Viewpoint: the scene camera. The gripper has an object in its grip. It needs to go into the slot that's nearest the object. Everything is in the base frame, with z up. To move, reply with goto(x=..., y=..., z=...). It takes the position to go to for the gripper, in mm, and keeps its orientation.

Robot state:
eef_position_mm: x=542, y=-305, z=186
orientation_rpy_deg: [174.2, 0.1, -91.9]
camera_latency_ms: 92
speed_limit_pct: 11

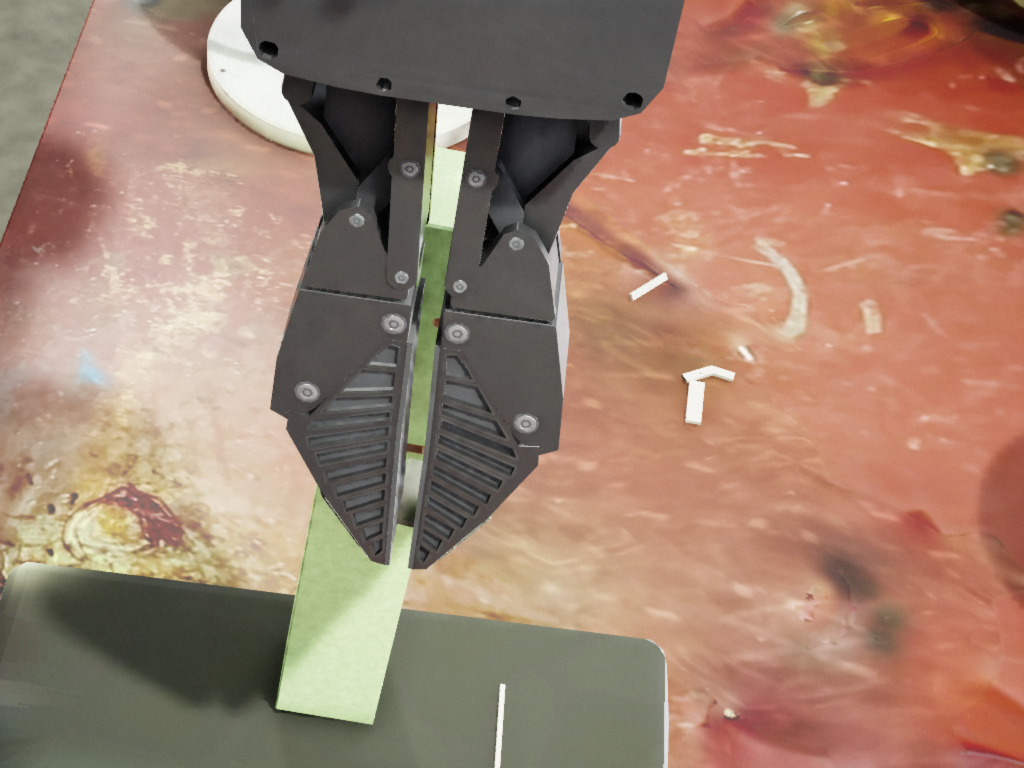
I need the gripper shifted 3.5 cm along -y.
goto(x=542, y=-340, z=186)
